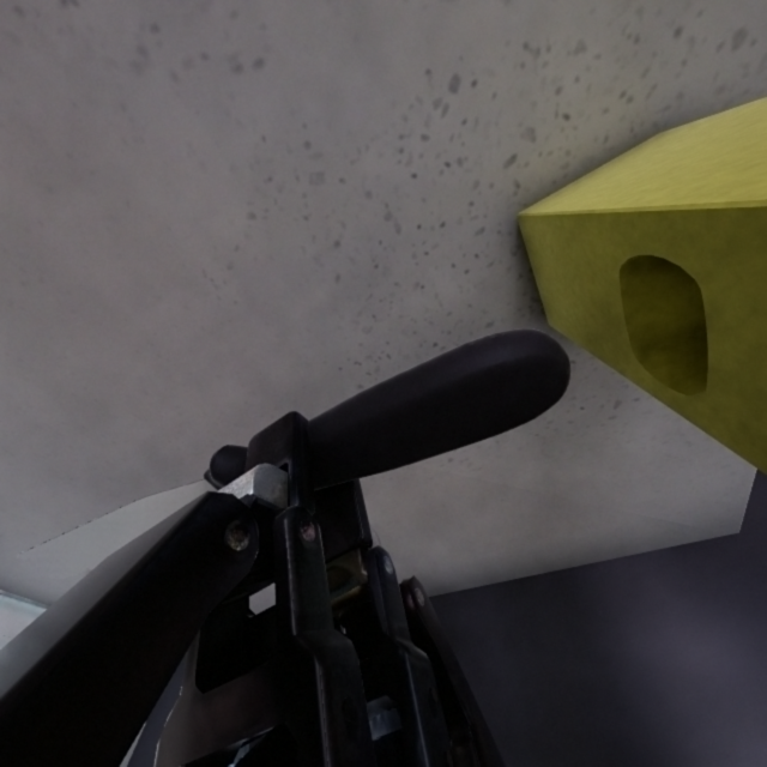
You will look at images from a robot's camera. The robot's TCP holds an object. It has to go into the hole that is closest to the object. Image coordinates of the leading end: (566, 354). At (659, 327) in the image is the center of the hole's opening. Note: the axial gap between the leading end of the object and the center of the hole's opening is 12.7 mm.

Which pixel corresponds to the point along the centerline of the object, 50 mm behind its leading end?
(406, 418)
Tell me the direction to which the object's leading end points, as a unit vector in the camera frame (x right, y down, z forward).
[0.88, -0.39, -0.29]
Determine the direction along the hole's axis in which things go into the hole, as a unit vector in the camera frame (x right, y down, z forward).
[0.87, -0.41, -0.27]
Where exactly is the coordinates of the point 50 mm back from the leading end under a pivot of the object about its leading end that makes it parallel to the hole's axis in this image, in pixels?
(407, 420)
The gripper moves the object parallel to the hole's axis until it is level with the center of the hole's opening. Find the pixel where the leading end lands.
(615, 334)
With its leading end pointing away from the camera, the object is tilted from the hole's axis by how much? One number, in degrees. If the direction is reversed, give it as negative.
-1
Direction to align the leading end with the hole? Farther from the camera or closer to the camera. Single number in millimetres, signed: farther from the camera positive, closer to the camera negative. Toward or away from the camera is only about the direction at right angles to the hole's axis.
-17.8
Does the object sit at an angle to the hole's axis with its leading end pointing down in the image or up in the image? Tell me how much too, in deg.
down, 1°
